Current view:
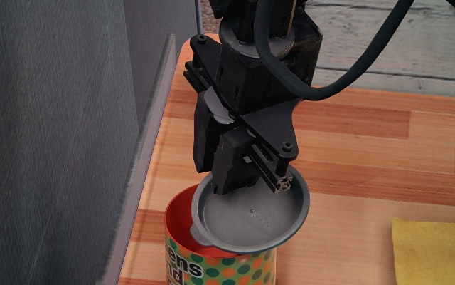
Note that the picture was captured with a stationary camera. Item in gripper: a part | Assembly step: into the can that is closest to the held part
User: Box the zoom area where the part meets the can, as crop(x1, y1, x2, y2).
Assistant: crop(150, 5, 430, 285)
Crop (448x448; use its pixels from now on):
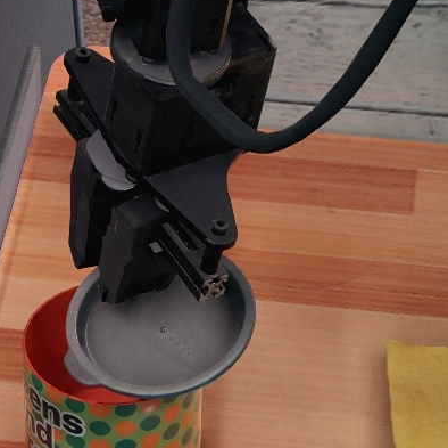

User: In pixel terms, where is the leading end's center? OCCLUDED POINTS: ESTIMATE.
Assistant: [162, 327]

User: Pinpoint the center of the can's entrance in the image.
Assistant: [112, 340]

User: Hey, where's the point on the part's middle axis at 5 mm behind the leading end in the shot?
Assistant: [160, 319]

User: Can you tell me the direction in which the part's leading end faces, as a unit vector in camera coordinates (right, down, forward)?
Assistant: [0.16, 0.62, 0.77]

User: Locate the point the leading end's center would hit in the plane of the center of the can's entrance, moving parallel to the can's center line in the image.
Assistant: [162, 354]

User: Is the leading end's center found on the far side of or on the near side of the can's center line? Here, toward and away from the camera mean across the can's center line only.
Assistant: near side

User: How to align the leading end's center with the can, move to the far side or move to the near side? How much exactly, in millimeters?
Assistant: 6.6 mm to the far side

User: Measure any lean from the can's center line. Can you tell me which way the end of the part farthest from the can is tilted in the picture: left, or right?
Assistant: Left

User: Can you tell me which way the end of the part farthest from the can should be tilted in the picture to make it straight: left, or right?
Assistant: Right

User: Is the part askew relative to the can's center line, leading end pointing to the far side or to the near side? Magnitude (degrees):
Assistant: 11° to the far side

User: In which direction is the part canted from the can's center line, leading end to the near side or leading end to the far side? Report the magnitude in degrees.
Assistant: 11° to the far side

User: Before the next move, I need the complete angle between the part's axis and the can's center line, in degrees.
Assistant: 14
